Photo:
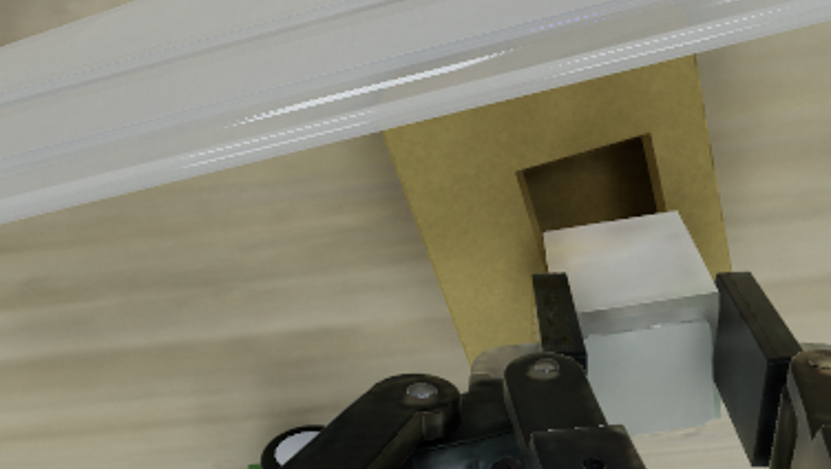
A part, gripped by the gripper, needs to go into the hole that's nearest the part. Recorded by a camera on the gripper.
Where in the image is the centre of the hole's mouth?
(597, 214)
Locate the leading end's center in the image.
(615, 279)
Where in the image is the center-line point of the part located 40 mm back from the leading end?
(644, 374)
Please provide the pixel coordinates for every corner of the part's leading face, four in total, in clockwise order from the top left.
(542, 231), (677, 209), (683, 323), (559, 342)
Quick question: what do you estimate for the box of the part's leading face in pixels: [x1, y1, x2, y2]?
[542, 209, 683, 342]
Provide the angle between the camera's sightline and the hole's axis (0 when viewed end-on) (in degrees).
23°
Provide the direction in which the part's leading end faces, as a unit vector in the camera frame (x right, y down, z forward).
[-0.02, -0.53, 0.84]
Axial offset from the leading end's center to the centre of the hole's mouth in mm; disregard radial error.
9 mm
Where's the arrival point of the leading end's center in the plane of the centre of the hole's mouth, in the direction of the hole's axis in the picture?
(611, 263)
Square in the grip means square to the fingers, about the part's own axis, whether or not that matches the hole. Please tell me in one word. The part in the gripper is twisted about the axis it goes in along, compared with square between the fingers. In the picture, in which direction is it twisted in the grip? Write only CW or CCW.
CCW
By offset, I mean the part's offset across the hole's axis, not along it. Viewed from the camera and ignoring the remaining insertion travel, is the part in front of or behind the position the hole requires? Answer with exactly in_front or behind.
behind
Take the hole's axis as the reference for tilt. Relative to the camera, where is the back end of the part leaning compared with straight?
Away from the camera
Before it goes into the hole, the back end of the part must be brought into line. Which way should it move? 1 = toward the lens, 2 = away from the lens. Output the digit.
1
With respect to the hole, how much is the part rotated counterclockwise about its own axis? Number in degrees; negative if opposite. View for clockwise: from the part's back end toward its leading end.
-7
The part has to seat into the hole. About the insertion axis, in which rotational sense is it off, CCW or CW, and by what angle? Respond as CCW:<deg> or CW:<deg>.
CW:7
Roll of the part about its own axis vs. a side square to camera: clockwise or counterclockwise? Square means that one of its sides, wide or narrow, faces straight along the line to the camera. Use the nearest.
clockwise
